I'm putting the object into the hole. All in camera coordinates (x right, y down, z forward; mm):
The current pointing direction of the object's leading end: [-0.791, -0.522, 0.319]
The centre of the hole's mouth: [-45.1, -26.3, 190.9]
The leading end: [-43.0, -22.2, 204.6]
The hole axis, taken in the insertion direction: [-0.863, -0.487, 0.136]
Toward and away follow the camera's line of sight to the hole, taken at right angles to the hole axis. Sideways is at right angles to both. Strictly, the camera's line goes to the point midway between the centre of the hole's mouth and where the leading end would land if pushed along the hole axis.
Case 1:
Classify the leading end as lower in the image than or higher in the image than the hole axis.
Lower
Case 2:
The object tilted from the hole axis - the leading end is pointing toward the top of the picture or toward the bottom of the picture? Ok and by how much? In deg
Up, 4°
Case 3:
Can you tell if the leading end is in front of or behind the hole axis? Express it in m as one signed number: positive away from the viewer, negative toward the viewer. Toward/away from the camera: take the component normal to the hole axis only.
0.0141
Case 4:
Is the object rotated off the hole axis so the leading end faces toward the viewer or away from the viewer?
Away
